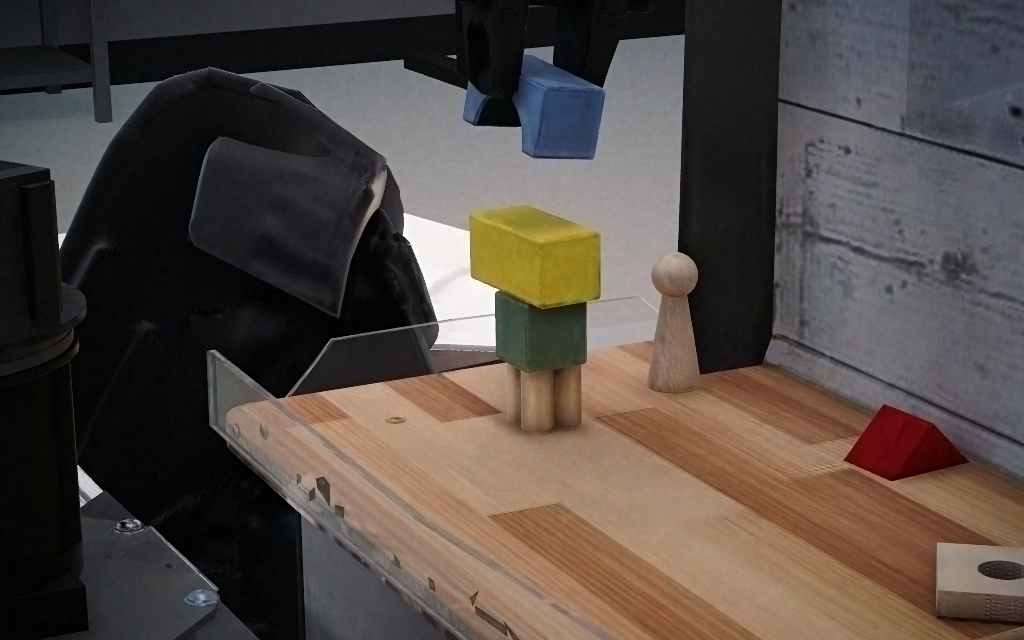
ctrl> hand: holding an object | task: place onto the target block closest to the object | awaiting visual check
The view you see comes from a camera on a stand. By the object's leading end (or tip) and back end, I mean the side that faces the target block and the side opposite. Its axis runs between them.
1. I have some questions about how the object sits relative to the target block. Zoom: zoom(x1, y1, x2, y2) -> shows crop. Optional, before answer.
zoom(370, 0, 670, 300)
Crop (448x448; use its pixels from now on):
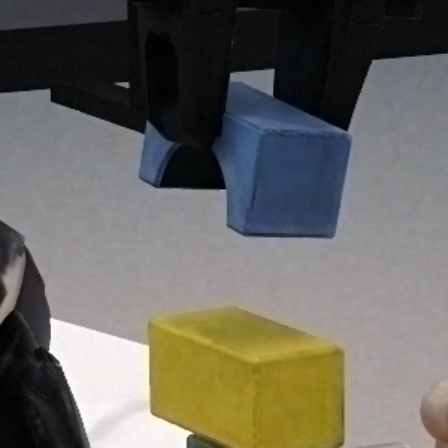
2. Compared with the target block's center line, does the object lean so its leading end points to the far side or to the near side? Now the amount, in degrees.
1.5° to the far side
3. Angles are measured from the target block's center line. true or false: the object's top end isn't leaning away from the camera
true
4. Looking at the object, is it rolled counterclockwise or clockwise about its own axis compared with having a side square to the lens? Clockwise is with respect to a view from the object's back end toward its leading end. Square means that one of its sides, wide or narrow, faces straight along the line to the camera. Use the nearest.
Counterclockwise
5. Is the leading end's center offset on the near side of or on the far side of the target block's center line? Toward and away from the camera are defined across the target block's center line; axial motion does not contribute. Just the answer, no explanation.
Far side
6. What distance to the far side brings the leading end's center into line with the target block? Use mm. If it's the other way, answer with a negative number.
-7
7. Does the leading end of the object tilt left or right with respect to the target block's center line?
Left
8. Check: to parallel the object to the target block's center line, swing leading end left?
No
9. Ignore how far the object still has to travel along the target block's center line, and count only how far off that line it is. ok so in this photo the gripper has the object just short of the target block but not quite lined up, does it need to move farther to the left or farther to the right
farther to the right
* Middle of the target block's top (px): x=244, y=330
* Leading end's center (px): x=234, y=209
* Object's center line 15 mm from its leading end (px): x=243, y=156
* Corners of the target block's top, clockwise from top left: x=145, y=316, x=234, y=304, x=347, y=345, x=254, y=359
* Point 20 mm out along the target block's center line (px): x=243, y=259
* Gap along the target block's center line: 33 mm
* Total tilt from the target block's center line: 10.0°
